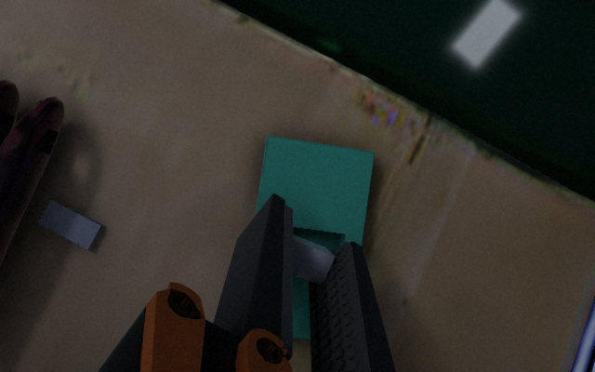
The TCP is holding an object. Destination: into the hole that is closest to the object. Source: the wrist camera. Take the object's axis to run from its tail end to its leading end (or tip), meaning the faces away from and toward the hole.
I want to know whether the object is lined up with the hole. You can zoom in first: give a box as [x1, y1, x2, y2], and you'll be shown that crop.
[200, 130, 400, 330]
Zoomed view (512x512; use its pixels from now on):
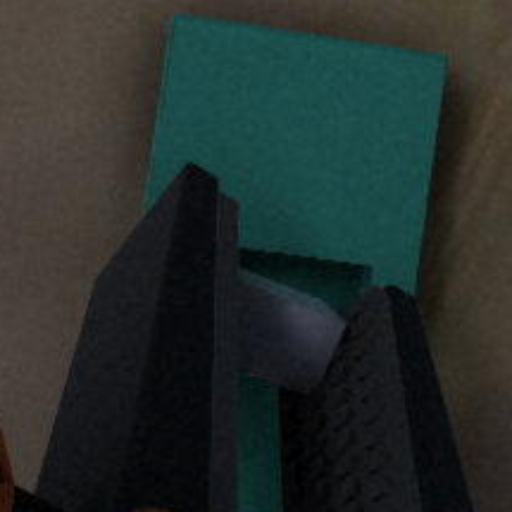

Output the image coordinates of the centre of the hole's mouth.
[295, 294]

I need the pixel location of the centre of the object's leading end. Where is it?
[234, 307]

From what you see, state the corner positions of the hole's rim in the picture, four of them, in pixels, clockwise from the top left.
[226, 245], [373, 266], [362, 342], [215, 323]

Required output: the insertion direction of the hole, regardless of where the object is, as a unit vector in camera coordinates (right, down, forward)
[-0.10, 0.02, 0.99]

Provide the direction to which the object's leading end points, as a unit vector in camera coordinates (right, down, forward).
[-0.24, -0.15, 0.96]

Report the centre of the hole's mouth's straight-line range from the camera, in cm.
21.4 cm

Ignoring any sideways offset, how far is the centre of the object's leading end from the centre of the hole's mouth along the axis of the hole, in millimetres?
Can't tell exactly from nearly end-on: probably 1 to 24 mm. A look from the side would help.

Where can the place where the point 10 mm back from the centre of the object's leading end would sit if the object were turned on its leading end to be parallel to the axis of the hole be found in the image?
[242, 315]

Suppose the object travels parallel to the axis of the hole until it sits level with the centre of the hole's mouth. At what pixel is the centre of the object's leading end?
[221, 295]

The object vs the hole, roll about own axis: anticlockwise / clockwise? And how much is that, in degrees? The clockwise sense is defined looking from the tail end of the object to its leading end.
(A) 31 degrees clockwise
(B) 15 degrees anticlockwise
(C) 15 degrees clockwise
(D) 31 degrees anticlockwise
C

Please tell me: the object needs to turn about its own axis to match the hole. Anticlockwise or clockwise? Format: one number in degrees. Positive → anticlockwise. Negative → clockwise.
+15

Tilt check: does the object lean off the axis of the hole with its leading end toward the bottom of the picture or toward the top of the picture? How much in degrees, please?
up, 10 degrees

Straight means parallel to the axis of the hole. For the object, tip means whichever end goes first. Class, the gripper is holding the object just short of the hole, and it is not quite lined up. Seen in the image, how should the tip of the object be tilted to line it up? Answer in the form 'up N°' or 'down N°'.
down 10°

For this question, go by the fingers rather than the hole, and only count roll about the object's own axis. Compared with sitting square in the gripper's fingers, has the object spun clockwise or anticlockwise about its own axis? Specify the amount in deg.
anticlockwise, 9 degrees

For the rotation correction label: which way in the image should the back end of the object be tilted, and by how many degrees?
Left, 8°
